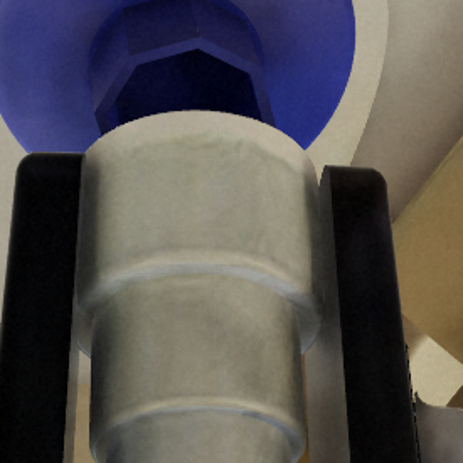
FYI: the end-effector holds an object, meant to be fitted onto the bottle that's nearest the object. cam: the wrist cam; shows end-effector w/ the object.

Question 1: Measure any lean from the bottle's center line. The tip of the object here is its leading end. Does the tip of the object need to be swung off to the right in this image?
No.
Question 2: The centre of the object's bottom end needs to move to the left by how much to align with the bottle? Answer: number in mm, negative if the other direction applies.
-0.4
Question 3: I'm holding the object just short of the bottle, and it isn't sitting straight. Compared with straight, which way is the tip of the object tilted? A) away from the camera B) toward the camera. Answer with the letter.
B
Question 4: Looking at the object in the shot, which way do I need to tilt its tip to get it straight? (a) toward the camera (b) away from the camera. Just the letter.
b
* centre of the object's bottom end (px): (195, 185)
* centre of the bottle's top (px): (185, 120)
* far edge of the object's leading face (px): (214, 252)
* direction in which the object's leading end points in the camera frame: [-0.03, -0.75, 0.66]
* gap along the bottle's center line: 14.0 mm
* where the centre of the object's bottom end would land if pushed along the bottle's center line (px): (183, 123)
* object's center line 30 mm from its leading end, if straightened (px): (228, 365)
